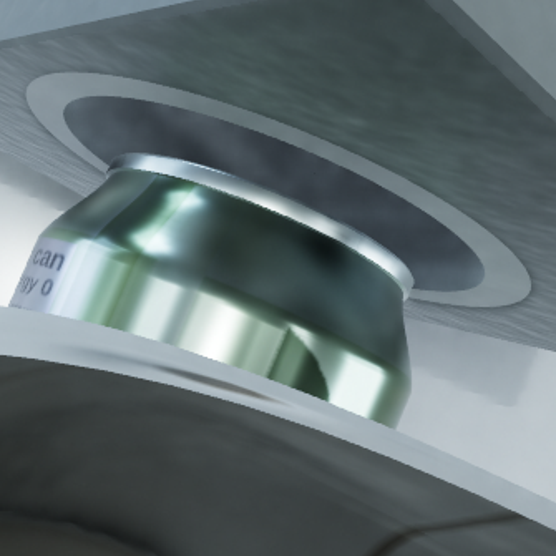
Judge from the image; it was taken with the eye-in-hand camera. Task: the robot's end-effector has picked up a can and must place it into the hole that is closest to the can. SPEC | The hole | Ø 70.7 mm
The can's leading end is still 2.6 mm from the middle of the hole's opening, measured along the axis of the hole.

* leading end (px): (258, 224)
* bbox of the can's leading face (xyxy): [112, 151, 414, 288]
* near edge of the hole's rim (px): (289, 143)
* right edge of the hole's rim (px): (472, 288)
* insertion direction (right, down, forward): [0.40, -0.92, 0.04]
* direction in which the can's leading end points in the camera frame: [0.40, -0.92, 0.04]
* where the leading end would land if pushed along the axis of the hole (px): (264, 210)
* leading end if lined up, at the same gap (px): (257, 217)
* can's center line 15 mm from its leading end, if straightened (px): (223, 306)

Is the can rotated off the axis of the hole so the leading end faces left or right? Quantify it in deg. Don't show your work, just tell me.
0°

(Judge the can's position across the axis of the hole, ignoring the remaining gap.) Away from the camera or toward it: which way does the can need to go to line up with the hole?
toward
